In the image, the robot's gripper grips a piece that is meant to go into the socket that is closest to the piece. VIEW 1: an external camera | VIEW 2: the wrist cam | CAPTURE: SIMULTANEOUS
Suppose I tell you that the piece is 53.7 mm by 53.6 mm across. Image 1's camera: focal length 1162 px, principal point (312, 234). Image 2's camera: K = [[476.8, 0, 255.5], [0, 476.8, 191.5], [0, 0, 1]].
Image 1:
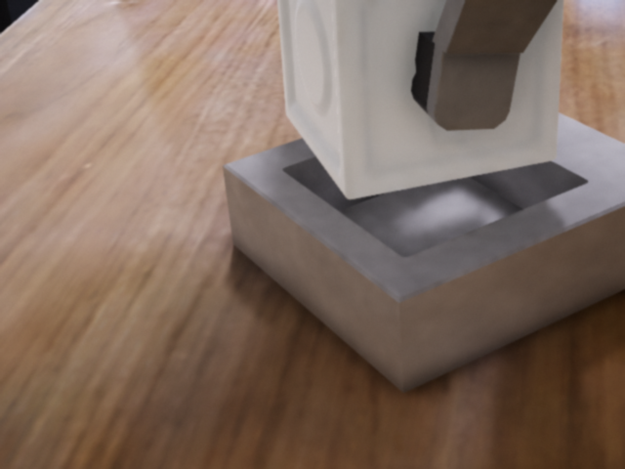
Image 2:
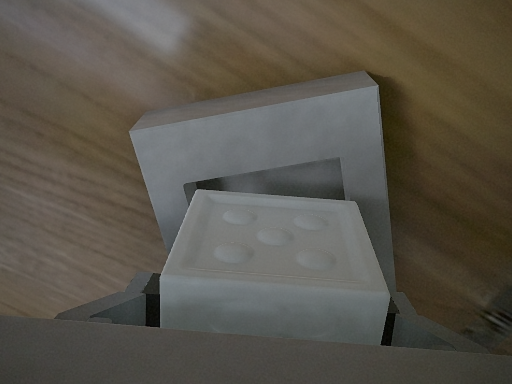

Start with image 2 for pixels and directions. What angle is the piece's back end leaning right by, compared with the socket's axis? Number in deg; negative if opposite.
-1
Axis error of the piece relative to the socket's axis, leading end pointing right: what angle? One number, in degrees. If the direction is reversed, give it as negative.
1
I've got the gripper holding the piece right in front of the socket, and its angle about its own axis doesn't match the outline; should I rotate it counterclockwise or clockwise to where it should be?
Rotate it 15° counterclockwise.
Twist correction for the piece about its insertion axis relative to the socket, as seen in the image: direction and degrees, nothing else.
counterclockwise 15°
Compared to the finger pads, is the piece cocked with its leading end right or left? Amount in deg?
0 degrees
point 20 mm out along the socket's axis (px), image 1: (428, 104)
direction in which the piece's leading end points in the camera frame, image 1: [0.06, 0.87, 0.49]
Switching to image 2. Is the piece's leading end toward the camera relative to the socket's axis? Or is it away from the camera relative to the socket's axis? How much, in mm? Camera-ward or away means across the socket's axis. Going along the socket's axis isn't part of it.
3 mm away
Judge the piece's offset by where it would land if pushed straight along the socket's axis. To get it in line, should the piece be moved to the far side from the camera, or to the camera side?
To the camera side, 3 mm.
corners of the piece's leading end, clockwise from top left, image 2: (195, 187), (357, 200), (335, 330), (193, 319)
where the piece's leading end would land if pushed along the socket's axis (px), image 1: (415, 174)
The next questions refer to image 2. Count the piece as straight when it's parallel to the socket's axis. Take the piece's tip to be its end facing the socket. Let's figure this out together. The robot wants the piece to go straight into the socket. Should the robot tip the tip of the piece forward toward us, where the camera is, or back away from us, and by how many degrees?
Forward toward us, 2 degrees.
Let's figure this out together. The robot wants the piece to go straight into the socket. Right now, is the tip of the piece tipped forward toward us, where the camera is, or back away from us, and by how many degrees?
Back away from us, 2 degrees.
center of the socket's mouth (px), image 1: (430, 175)
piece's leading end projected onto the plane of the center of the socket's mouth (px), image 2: (269, 247)
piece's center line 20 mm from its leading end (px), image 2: (268, 297)
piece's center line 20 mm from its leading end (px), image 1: (412, 64)
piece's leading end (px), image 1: (414, 138)
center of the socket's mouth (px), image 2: (276, 240)
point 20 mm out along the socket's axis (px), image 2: (277, 271)
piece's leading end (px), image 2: (270, 263)
